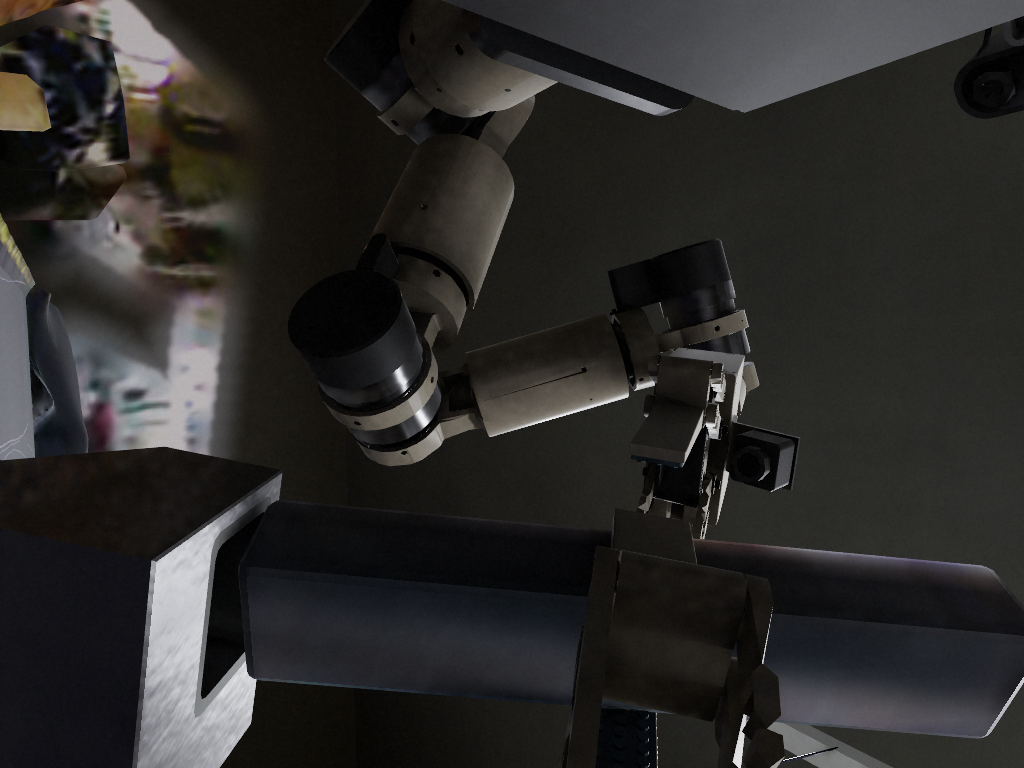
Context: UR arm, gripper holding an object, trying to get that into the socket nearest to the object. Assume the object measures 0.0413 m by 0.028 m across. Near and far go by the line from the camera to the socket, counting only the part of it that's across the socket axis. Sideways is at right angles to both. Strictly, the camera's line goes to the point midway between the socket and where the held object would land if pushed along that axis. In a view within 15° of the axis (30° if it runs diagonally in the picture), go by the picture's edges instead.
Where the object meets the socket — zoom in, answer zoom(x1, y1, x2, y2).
zoom(60, 158, 670, 768)
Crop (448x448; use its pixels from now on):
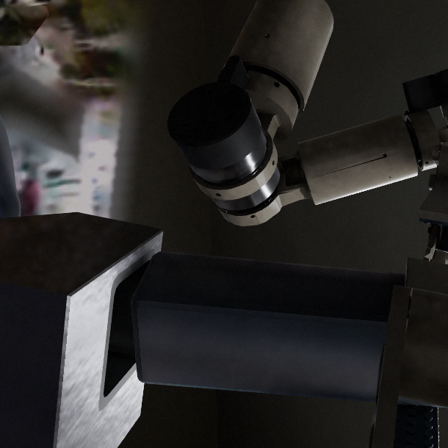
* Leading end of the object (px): (144, 315)
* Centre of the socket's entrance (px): (128, 325)
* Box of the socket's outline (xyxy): [102, 257, 152, 401]
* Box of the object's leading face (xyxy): [127, 249, 157, 383]
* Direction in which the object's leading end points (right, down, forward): [-0.99, -0.10, -0.05]
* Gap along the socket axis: 3.8 mm
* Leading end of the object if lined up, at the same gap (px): (138, 327)
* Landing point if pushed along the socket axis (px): (133, 313)

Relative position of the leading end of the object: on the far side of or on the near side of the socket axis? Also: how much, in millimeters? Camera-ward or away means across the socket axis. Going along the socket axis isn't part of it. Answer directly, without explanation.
Far side, 1.3 mm

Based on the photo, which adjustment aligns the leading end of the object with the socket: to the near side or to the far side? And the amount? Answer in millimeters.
Near side, 1.3 mm

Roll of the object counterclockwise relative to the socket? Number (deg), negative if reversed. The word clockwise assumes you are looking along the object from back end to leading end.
+18

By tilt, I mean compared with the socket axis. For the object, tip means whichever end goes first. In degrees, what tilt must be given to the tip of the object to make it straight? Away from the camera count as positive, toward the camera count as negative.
+4°

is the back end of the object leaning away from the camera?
yes

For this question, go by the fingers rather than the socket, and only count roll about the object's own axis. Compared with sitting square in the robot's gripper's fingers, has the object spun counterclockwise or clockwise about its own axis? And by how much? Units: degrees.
Counterclockwise, 8°

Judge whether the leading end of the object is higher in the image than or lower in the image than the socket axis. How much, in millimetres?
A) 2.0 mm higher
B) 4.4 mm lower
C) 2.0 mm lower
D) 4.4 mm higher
D
